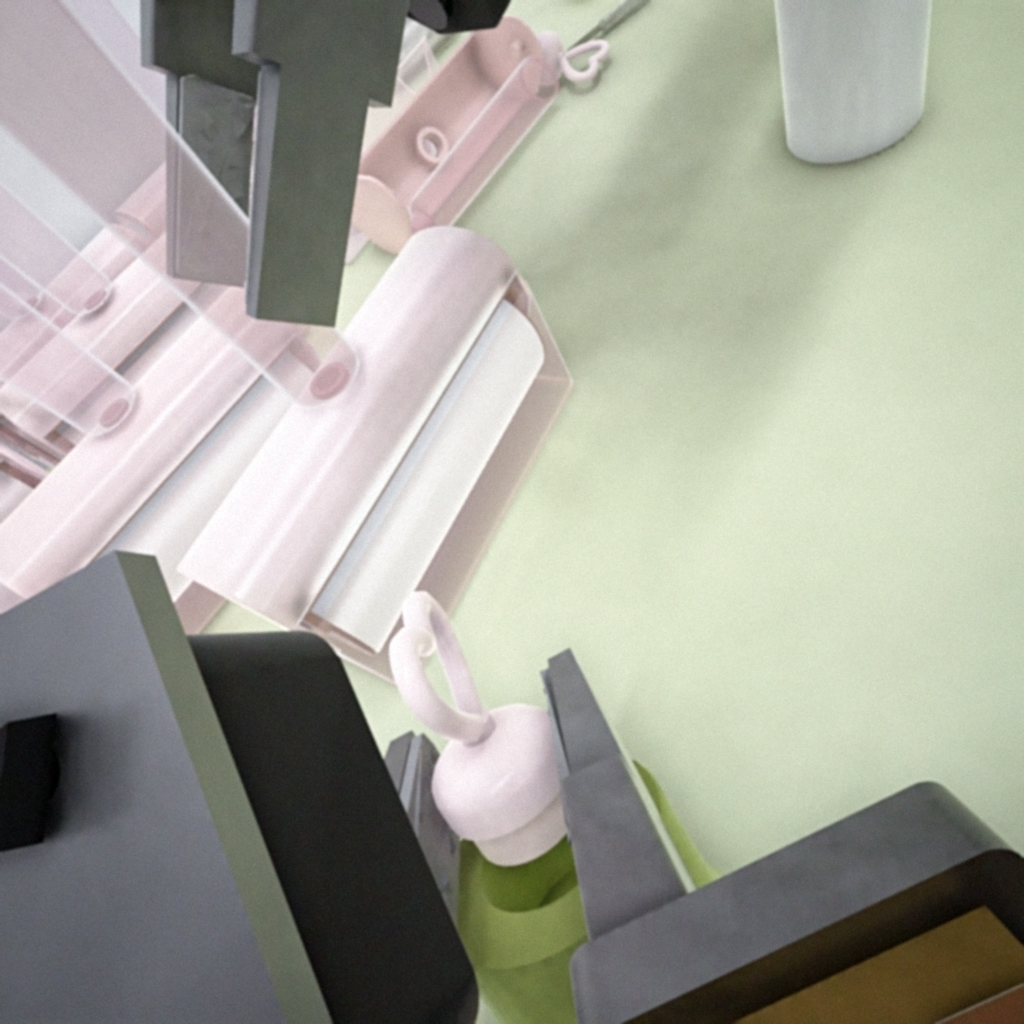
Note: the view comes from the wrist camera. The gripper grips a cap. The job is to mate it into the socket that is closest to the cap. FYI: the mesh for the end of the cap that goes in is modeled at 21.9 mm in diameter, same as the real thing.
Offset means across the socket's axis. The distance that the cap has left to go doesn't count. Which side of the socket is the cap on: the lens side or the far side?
the far side

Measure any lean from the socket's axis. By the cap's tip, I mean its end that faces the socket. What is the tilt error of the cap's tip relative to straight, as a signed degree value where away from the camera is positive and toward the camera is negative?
+3°

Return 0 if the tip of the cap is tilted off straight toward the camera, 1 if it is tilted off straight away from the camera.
1
